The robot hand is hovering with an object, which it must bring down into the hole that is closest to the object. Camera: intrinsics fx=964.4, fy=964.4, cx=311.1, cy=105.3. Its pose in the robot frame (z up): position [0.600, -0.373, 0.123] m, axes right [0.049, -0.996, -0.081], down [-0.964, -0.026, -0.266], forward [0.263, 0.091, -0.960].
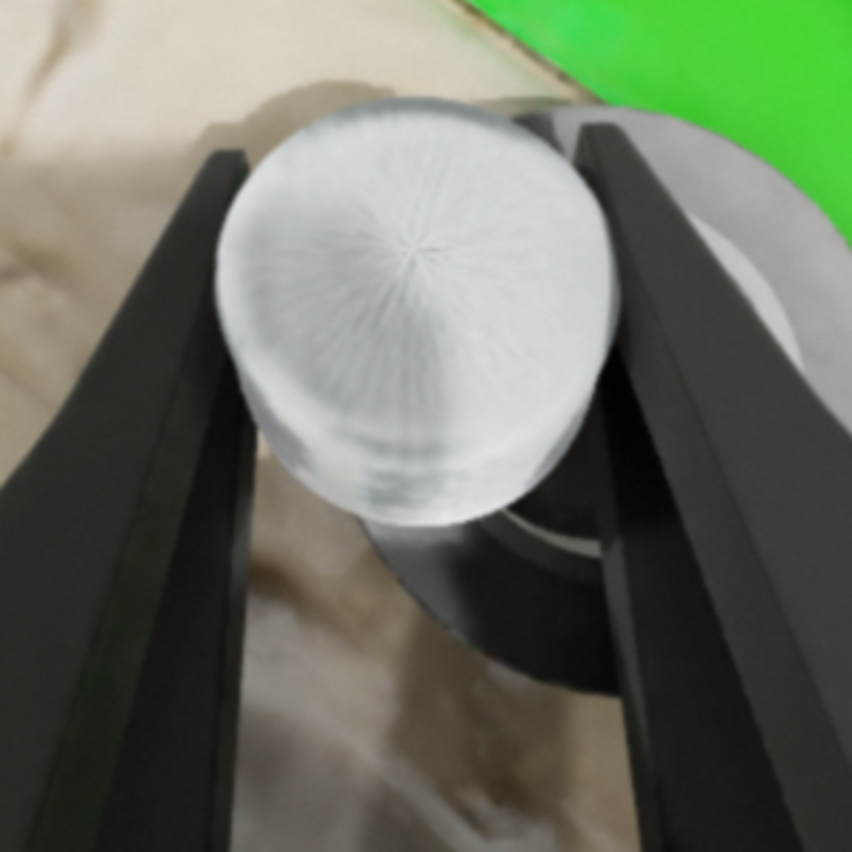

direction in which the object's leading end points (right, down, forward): [0.09, 0.57, 0.82]
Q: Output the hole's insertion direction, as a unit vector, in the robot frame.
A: [0.00, 0.00, -1.00]
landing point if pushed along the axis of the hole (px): [410, 342]
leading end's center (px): [413, 339]
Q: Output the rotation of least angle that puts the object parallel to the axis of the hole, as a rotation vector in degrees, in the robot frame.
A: [1, -19, 0]
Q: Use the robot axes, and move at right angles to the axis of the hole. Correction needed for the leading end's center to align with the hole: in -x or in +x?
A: -x
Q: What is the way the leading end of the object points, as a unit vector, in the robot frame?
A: [-0.33, -0.03, -0.94]
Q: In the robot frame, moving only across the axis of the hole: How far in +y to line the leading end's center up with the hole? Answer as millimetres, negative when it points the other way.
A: -19
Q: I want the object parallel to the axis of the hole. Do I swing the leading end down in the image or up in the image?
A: up
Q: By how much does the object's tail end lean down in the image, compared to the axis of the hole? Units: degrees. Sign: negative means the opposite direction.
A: -19
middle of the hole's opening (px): [607, 378]
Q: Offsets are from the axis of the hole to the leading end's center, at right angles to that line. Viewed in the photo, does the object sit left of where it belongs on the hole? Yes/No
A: Yes
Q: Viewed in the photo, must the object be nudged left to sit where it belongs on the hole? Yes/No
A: No
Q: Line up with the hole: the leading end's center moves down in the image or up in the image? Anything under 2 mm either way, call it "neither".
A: down
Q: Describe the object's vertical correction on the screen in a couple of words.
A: Move it down
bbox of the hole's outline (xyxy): [440, 213, 781, 558]
